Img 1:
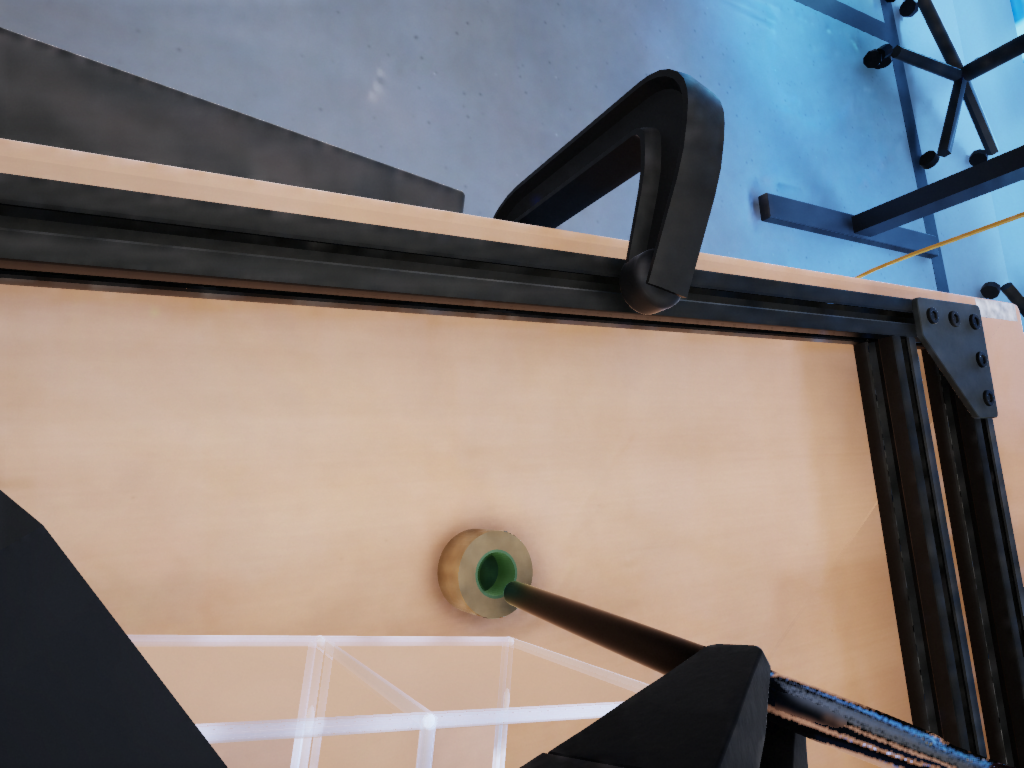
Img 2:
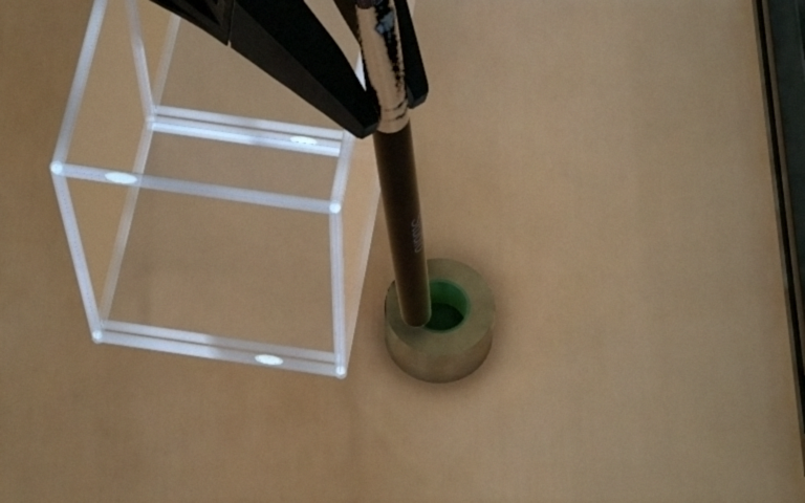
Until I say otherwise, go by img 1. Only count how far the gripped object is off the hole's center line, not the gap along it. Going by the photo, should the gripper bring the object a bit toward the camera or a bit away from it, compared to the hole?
A bit toward the camera, 4.9 mm.
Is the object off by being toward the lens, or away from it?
Away from the lens, 4.9 mm.
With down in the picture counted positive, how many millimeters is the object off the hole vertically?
4.1 mm
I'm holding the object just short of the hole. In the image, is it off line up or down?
down
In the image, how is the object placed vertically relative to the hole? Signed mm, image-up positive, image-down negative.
-4.1 mm
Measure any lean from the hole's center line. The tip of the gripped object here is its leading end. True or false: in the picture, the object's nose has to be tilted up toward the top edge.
False
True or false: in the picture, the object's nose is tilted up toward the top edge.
True
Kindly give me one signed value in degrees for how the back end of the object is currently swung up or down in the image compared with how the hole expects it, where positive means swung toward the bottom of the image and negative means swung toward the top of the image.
+5°
